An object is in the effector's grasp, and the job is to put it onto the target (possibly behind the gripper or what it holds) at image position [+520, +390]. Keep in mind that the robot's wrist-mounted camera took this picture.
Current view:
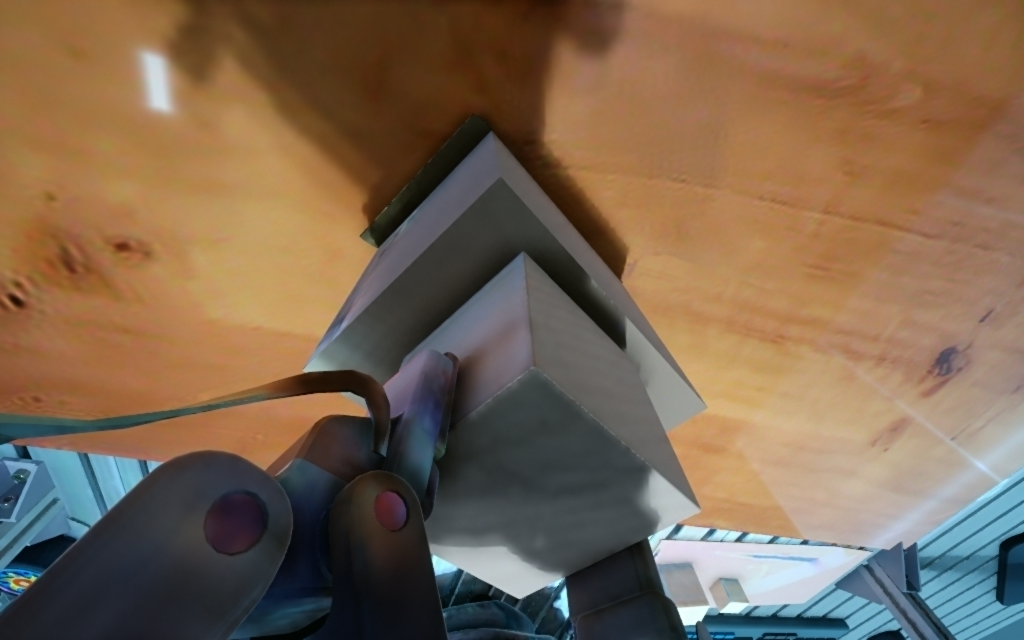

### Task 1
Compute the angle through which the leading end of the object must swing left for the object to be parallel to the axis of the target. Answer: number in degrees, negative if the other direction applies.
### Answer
3
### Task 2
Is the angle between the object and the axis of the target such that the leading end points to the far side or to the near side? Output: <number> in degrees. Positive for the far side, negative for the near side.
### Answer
1
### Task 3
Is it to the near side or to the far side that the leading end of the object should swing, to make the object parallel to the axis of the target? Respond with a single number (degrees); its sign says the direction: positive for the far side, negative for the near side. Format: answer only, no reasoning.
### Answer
-1
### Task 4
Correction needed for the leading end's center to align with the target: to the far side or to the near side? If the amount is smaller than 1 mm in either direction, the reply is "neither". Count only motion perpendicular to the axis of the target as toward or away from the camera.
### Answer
Far side
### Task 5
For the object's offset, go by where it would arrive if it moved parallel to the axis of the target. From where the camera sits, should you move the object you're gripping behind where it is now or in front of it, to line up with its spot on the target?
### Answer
Behind
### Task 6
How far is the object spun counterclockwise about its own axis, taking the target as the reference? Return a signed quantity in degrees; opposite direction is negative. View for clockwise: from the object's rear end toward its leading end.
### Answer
1
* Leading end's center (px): [519, 359]
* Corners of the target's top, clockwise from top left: [300, 370], [500, 174], [709, 408], [532, 512]
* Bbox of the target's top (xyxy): [300, 174, 709, 512]
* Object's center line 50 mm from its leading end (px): [523, 478]
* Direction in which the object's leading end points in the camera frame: [-0.01, -0.51, 0.86]
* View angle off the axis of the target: 42°
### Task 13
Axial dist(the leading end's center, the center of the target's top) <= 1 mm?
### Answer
No
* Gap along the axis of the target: 5 mm
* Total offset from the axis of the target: 19 mm
